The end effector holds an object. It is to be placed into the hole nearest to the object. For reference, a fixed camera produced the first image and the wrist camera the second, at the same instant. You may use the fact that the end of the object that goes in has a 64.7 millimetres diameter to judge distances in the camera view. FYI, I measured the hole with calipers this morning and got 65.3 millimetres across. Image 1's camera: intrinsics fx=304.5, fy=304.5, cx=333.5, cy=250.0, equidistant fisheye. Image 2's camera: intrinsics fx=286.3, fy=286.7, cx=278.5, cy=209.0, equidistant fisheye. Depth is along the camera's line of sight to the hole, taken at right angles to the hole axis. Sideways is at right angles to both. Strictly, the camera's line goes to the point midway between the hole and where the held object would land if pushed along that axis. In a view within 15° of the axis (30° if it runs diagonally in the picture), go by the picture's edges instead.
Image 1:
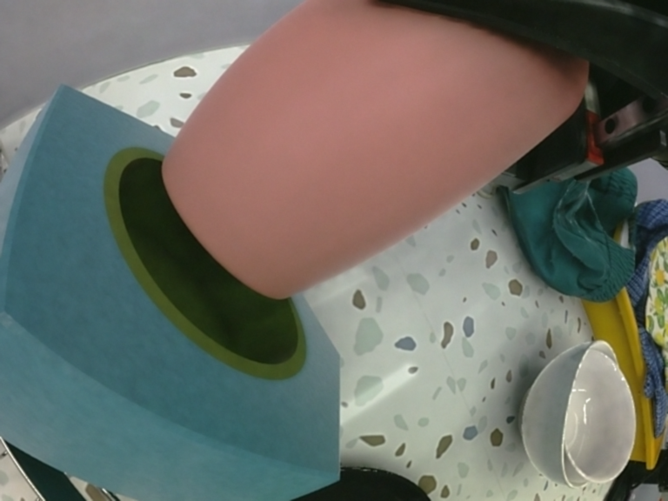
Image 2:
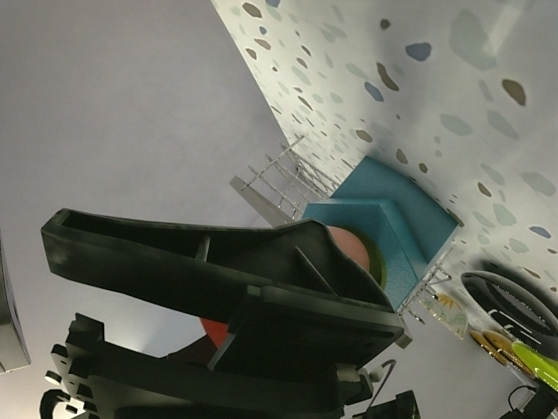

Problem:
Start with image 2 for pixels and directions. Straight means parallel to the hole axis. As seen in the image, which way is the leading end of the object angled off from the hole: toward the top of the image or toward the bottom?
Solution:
bottom

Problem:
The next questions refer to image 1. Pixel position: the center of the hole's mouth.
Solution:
(219, 251)

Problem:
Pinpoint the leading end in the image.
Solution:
(226, 227)

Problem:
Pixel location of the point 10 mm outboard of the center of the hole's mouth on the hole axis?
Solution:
(247, 228)

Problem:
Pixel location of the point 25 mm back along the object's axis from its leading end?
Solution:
(294, 168)

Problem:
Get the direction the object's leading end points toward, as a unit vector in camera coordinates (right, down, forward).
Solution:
[-0.77, 0.63, 0.05]

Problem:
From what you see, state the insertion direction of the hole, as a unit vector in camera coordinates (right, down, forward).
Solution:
[-0.80, 0.60, 0.07]

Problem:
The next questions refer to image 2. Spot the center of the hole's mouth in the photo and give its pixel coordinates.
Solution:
(342, 270)

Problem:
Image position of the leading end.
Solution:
(339, 261)

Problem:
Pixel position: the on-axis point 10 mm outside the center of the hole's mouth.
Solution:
(336, 274)

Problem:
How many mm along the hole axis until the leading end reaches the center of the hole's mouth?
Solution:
3 mm

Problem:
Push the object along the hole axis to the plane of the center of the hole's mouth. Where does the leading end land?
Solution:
(341, 260)

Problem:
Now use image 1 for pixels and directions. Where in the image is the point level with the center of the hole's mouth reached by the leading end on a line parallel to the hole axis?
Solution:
(218, 234)

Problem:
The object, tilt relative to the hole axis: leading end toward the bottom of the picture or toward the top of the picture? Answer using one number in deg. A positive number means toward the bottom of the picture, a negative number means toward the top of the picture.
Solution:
2

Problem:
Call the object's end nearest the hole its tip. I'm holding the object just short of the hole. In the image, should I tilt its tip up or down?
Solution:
Up
